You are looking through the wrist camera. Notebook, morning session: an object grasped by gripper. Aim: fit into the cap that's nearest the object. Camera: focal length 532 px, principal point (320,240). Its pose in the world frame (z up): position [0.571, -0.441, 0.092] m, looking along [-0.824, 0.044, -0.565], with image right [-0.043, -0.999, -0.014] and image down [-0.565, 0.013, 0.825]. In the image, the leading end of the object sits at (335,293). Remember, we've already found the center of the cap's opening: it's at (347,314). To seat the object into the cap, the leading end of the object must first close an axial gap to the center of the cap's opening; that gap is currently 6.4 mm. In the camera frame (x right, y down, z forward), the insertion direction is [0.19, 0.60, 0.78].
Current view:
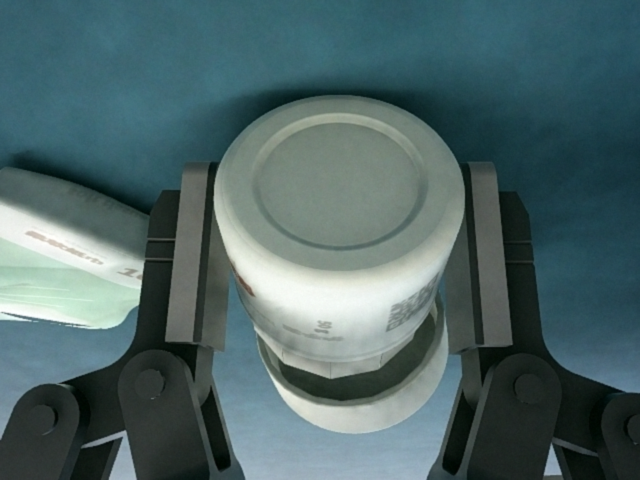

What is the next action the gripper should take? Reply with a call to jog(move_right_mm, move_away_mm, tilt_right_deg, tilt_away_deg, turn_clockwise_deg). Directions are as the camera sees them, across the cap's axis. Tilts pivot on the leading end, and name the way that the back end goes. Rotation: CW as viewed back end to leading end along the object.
jog(1.2, -3.6, -9, 7, 0)

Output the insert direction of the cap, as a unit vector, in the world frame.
[-0.99, -0.15, 0.05]

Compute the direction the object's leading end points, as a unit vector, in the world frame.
[-1.00, 0.03, -0.02]

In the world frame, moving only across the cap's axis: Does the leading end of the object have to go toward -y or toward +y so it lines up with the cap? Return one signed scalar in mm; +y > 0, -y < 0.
-2.1

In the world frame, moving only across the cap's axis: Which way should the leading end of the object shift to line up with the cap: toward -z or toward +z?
+z

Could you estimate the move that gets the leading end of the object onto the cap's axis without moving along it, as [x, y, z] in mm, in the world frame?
[0.5, -2.1, 3.2]

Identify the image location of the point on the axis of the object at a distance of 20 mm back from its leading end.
(336,254)

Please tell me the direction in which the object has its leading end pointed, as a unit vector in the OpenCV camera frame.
[0.01, 0.54, 0.84]

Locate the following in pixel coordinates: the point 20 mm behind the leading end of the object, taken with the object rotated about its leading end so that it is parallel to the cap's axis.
(321,250)

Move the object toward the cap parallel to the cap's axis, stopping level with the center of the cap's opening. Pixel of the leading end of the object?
(339,305)

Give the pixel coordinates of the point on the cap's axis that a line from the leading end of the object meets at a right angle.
(343,303)
